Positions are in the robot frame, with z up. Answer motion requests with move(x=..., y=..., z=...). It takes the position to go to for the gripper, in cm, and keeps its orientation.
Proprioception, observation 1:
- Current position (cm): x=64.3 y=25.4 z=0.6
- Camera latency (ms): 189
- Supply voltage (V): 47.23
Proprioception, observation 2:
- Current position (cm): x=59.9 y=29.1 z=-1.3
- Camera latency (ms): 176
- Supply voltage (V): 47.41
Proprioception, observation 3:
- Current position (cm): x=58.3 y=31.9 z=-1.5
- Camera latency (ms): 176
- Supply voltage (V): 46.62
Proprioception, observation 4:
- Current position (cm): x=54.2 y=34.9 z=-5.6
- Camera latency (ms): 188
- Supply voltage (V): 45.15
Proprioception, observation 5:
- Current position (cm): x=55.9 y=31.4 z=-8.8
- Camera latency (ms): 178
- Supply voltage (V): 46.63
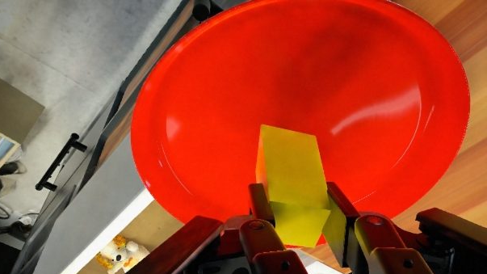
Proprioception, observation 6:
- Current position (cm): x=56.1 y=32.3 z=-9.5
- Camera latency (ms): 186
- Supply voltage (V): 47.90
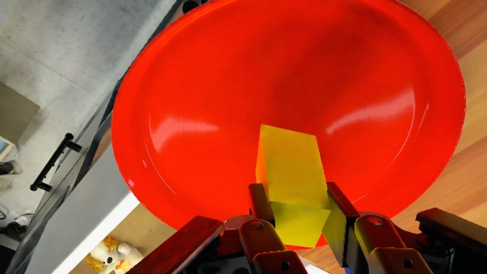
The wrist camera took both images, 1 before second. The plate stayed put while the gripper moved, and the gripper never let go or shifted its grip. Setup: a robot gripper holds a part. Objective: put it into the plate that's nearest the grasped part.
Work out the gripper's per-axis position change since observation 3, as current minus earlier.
x=-2.2 y=0.4 z=-8.0
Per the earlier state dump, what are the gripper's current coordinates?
x=56.1 y=32.3 z=-9.5
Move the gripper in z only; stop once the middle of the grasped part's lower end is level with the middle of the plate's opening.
move(x=56.1, y=32.3, z=-10.3)
